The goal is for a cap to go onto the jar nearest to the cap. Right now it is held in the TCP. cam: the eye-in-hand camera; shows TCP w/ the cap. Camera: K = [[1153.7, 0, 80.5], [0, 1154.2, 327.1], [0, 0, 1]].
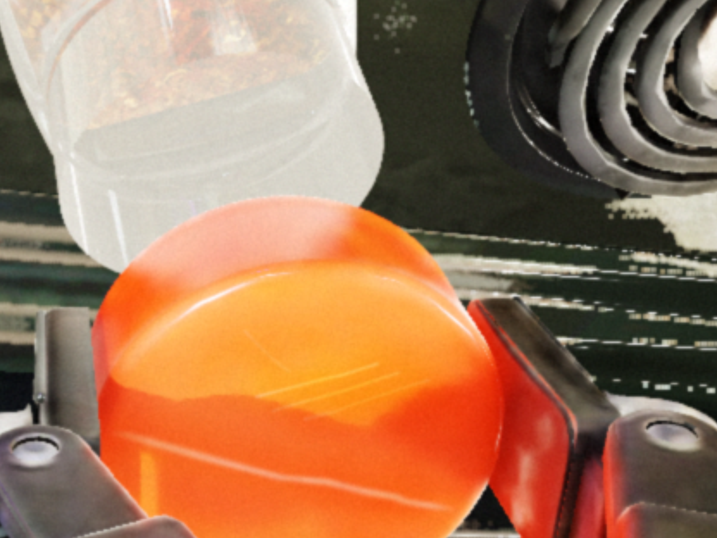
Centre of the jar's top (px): [221, 182]
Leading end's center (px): [270, 367]
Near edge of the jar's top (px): [190, 61]
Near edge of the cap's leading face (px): [225, 201]
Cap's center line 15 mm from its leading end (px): [289, 424]
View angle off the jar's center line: 48°
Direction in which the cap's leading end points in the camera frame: [-0.03, -0.49, 0.87]
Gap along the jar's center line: 27 mm
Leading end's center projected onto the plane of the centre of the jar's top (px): [235, 229]

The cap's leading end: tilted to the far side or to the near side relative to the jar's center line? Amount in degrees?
24° to the far side

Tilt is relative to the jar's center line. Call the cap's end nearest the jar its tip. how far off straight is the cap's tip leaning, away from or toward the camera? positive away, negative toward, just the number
+24°

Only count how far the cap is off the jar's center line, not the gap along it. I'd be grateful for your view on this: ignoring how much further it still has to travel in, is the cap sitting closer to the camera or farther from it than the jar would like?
farther

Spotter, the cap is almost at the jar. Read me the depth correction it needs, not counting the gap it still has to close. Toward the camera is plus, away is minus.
+12 mm
